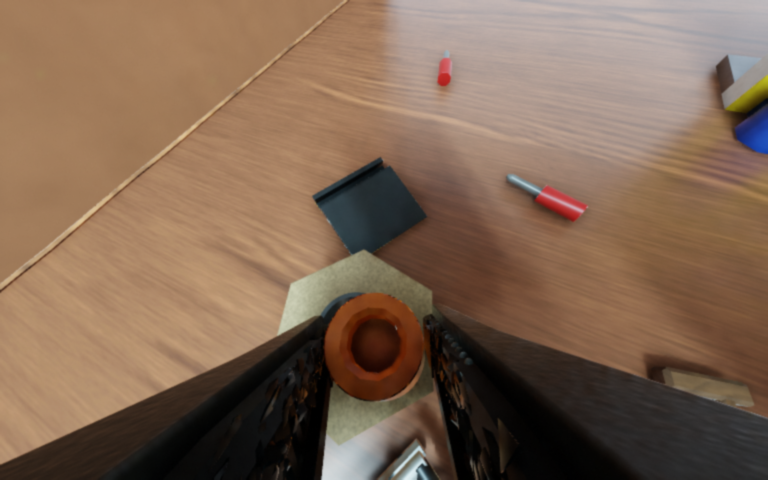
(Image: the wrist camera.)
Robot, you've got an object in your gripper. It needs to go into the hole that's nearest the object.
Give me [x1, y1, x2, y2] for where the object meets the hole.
[260, 220, 490, 450]
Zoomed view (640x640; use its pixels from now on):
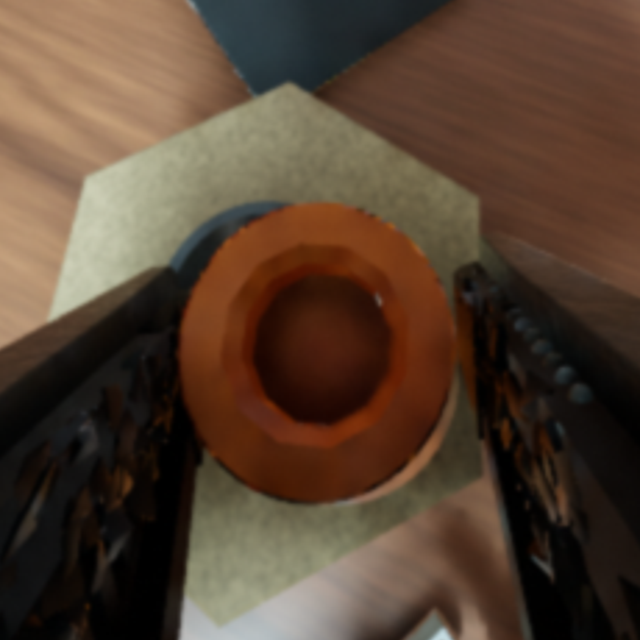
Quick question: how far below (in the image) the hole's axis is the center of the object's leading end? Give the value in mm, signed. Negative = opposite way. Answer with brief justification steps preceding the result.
Leading end at (339, 362), hole at (259, 307)
Gap along the axis ≈ 21.3 mm
Pushed straight in, it lands at (352, 370)
Its miss has a component of 63.8 px down in the image
Scale that way ≈ 6.83 px/mm
Offset = 63.8 / 6.83 = 9.3 mm
Answer: 9.3
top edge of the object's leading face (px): (340, 242)
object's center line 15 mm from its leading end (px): (328, 351)
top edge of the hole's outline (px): (264, 212)
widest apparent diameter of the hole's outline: 206 px
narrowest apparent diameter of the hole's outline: 185 px
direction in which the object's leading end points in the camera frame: [0.07, 0.48, 0.88]
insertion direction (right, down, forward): [0.08, 0.46, 0.88]
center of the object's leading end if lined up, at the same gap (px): (228, 286)
